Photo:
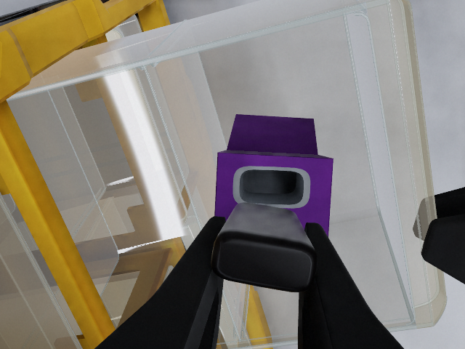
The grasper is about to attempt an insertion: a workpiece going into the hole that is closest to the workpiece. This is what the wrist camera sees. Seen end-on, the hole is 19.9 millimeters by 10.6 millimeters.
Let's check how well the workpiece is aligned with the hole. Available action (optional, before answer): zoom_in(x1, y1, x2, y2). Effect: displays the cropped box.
zoom_in(170, 160, 330, 320)
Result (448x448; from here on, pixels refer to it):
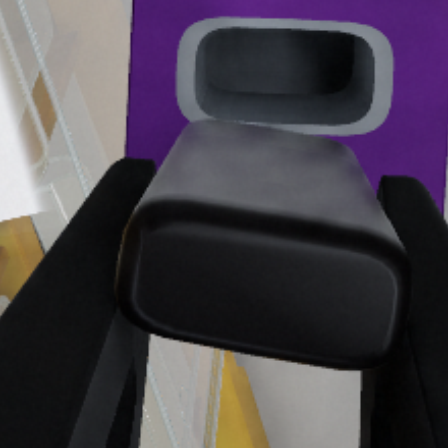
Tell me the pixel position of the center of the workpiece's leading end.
[265, 169]
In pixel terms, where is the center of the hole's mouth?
[284, 76]
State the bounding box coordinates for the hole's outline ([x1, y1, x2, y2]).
[194, 27, 374, 125]
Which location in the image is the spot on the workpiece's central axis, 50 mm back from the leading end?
[263, 263]
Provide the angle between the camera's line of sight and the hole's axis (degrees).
5.2 degrees
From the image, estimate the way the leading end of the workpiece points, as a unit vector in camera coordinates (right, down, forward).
[0.06, -0.04, 1.00]
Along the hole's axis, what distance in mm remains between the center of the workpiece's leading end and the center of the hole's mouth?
Hard to tell from nearly end-on: probably 4 to 21 mm. A look from the side would settle it.
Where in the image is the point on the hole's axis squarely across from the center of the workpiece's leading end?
[287, 89]
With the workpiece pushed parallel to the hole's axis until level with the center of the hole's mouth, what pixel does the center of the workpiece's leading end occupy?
[264, 149]
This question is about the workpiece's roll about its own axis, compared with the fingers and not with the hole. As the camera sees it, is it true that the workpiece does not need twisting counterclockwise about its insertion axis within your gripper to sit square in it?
No
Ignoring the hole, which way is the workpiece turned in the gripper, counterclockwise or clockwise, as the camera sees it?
It's turned clockwise in the gripper.
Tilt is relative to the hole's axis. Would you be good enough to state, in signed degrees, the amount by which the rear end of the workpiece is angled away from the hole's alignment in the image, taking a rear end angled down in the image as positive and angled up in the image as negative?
-1.7°
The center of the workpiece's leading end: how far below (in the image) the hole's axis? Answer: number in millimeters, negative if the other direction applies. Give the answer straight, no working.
+8
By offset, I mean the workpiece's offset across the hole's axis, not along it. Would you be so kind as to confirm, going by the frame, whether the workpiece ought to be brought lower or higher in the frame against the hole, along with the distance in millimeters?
Higher, 8 mm
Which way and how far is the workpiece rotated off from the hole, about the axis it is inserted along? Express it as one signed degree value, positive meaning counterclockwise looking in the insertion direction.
-7.4°
